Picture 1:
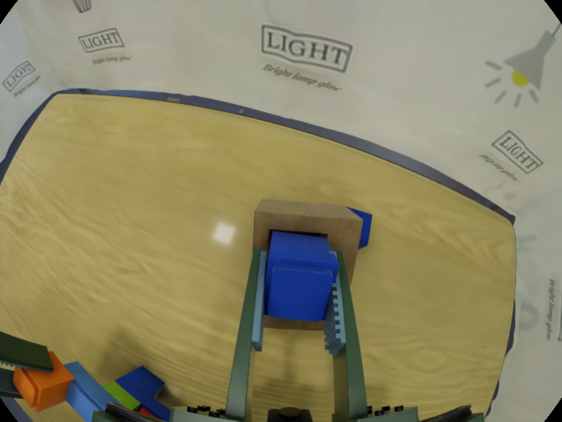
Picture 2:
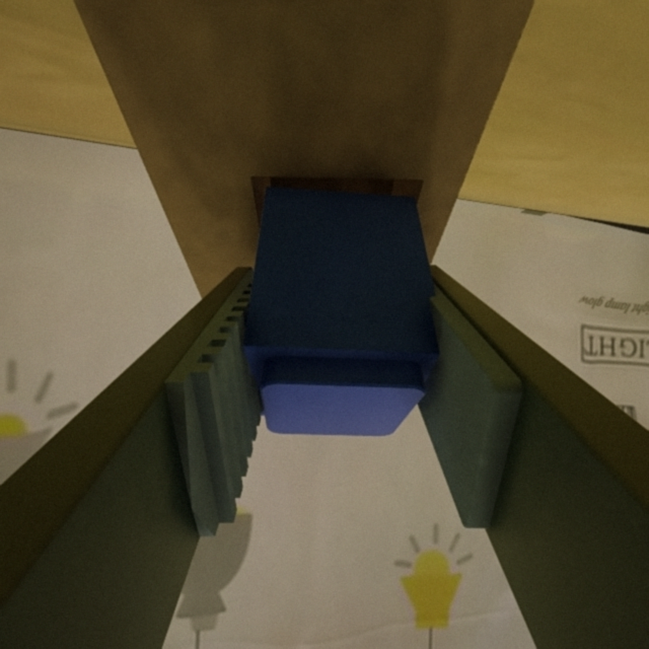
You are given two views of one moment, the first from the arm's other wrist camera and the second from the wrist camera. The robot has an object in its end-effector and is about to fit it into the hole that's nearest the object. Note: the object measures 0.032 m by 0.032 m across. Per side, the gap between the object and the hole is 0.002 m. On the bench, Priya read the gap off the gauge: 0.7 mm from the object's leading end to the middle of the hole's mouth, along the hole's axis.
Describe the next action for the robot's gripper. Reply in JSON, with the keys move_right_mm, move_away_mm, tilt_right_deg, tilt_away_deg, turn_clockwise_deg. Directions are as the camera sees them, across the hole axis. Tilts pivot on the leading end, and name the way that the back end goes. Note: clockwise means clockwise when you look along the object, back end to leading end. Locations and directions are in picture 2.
{"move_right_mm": -0.1, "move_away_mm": -0.6, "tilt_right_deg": 0, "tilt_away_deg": 0, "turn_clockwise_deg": -3}

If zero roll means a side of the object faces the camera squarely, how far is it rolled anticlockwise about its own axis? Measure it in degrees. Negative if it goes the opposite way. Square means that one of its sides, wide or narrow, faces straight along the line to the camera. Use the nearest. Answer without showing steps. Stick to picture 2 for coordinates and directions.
-7

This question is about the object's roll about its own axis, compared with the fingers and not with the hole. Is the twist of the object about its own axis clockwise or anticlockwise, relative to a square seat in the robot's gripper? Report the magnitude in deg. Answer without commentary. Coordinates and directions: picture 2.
clockwise, 5 degrees
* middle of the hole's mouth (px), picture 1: (295, 259)
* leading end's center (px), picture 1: (295, 258)
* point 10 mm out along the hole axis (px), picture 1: (296, 266)
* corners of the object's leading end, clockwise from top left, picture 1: (272, 230), (325, 237), (315, 283), (266, 278)
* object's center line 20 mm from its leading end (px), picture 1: (296, 273)
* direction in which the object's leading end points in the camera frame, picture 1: [0.01, -0.20, 0.98]
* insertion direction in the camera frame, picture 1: [0.02, -0.20, 0.98]
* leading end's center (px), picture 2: (334, 245)
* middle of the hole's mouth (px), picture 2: (333, 242)
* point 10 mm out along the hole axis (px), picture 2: (334, 272)
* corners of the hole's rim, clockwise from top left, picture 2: (250, 176), (424, 179), (392, 288), (268, 286)
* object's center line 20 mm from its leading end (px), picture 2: (335, 311)
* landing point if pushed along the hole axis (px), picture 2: (334, 243)
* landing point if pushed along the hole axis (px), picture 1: (295, 258)
